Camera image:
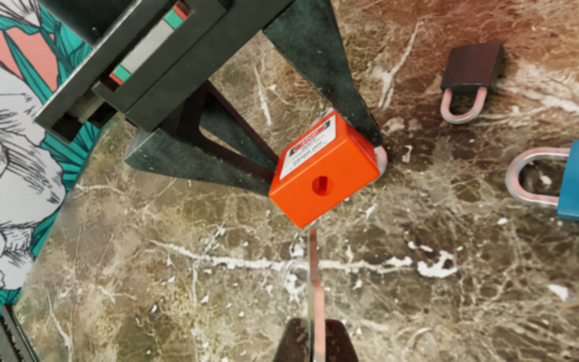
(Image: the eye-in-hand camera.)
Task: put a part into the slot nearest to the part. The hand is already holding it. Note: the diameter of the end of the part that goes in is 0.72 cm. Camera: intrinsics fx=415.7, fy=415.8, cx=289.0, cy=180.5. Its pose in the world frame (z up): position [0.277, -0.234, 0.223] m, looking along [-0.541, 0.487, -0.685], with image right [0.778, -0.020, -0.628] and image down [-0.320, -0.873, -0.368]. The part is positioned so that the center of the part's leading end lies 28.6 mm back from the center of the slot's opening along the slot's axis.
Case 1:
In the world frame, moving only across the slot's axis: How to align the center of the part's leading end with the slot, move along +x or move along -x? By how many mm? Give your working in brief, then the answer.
Move right ≈ 2.8 mm, along [0.79, -0.11, -0.60]
Move to the far side ≈ -2.6 mm, along [-0.54, -0.57, -0.62]
x: 2.8 × 0.79 + -2.6 × -0.54 = 3.6 mm
=> +x, 3.6 mm
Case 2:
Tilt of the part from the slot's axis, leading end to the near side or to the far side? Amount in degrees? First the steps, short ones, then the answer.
If it were straight, the part would be seen about 33° from end-on
It's seen about 33° from end-on
Its back end leans 33 - 33 = 0°
=> 0 degrees
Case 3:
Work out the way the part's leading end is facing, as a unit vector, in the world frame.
[-0.32, 0.82, -0.48]
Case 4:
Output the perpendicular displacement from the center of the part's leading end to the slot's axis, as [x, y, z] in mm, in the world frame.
[3.6, 1.2, -0.1]
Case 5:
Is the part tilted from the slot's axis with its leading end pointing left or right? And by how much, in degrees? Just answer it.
left, 3 degrees
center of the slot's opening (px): (322, 186)
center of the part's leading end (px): (311, 233)
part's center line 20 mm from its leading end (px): (312, 274)
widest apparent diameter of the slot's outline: 22 px
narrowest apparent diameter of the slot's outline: 20 px
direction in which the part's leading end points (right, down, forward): [0.03, -0.44, 0.90]
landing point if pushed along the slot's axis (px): (314, 191)
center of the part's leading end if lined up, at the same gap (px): (320, 227)
